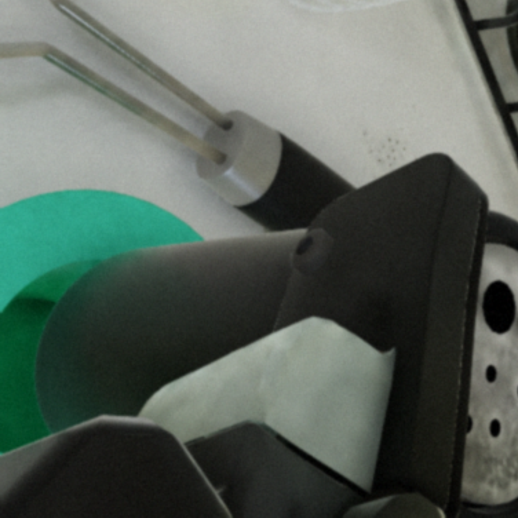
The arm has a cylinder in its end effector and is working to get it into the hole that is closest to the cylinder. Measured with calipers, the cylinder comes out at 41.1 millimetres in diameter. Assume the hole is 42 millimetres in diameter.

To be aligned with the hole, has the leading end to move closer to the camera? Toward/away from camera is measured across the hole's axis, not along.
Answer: Yes
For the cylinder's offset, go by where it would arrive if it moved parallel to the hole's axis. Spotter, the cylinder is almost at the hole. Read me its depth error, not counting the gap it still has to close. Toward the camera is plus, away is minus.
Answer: -6.4 mm
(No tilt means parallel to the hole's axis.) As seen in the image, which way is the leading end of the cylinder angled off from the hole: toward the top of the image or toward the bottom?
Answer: top
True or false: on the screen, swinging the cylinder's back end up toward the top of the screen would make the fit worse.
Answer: False
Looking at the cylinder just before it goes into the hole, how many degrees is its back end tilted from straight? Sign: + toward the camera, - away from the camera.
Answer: +3.5°
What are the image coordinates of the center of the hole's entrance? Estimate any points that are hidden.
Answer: (97, 366)
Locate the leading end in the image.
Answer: (140, 354)
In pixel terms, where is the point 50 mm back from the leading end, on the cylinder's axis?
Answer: (289, 359)
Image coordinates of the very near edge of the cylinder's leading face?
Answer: (32, 392)
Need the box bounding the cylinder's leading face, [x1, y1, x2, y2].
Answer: [31, 249, 231, 468]
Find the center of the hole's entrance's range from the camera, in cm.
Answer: 17.4 cm
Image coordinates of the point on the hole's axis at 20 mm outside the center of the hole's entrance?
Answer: (147, 348)
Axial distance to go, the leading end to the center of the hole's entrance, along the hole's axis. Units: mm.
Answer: 5.1 mm
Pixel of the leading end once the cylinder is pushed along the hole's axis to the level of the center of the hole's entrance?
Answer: (128, 358)
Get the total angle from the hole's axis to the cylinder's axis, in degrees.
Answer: 10.3 degrees
